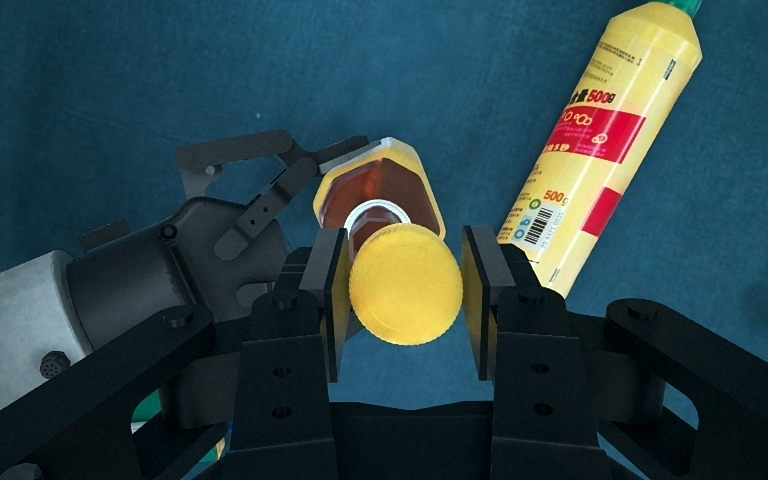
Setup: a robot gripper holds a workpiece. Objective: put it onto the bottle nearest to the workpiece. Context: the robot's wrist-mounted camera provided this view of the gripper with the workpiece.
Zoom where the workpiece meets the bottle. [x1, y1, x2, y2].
[270, 110, 530, 370]
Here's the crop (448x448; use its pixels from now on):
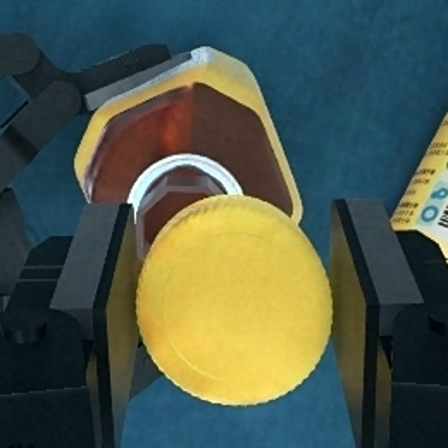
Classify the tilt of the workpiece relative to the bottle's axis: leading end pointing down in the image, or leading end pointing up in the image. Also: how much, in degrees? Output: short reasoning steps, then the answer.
Leading end at (235, 286)
10 mm back along its center line: (236, 296)
If it were straight, that would be at (236, 304)
The difference has a component of 7.5 px up in the image
At about 6.4 px/mm, that's 7.5 / 6.4 = 1.2 mm
Its rear end leans asin(1.2 / 10) = 7° that way, so its leading end points down in the image
Final answer: 7° down
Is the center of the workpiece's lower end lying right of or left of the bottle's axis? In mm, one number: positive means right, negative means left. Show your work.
Leading end at (235, 286), bottle at (185, 236)
Gap along the axis ≈ 71.6 mm
Pushed straight on, it lands at (229, 202)
Its miss has a component of 43.6 px right
Scale that way ≈ 4.43 px/mm
Offset = 43.6 / 4.43 = 9.8 mm
Final answer: 9.8
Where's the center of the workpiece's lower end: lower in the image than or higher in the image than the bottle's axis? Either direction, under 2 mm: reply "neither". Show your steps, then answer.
Leading end at (235, 286), bottle at (185, 236)
Gap along the axis ≈ 71.6 mm
Pushed straight on, it lands at (229, 202)
Its miss has a component of 34.3 px up in the image
Scale that way ≈ 4.33 px/mm
Offset = 34.3 / 4.33 = 7.9 mm
Final answer: Higher
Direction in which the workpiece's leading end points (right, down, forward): [0.02, -0.09, 1.00]
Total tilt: 7°
